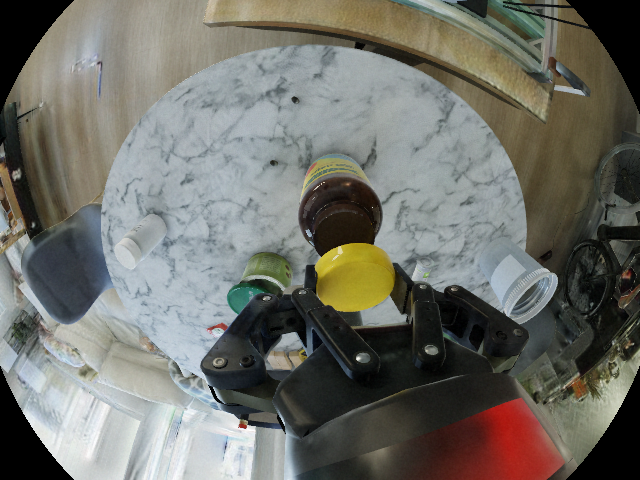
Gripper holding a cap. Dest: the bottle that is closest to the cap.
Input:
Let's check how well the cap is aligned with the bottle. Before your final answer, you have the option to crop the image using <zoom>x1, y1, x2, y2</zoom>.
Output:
<zoom>270, 150, 440, 320</zoom>
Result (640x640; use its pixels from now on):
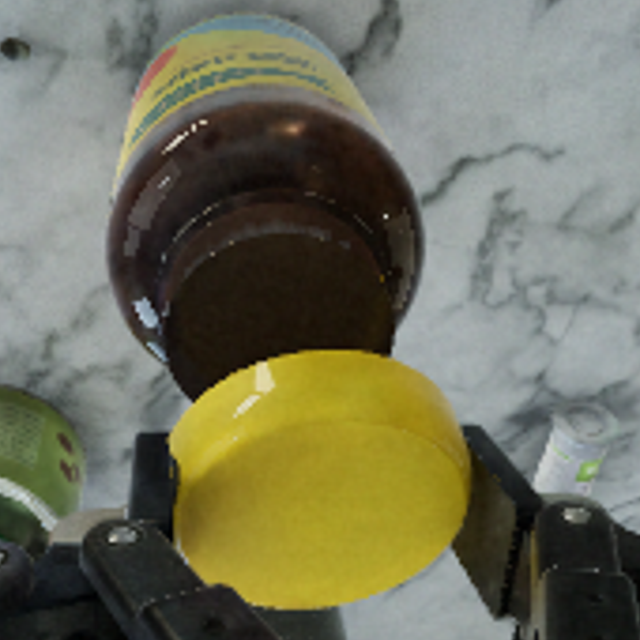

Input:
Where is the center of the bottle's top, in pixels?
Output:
(280, 340)

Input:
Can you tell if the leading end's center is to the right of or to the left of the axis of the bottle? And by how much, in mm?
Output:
right, 2.3 mm

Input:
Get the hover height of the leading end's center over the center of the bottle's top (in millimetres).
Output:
30.4 mm

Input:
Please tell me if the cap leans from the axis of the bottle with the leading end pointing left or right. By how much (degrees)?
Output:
left, 1°

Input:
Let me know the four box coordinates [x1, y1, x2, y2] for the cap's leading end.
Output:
[161, 348, 459, 557]

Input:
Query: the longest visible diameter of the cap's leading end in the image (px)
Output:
300 px

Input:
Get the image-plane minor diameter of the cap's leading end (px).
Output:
204 px

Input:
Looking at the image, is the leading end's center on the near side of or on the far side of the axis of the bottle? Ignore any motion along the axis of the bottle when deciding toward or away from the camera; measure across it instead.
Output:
far side

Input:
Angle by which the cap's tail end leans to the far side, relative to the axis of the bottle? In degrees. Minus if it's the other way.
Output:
7

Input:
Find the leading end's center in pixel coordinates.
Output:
(312, 465)

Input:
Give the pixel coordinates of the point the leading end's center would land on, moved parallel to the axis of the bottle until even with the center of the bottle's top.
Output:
(297, 375)
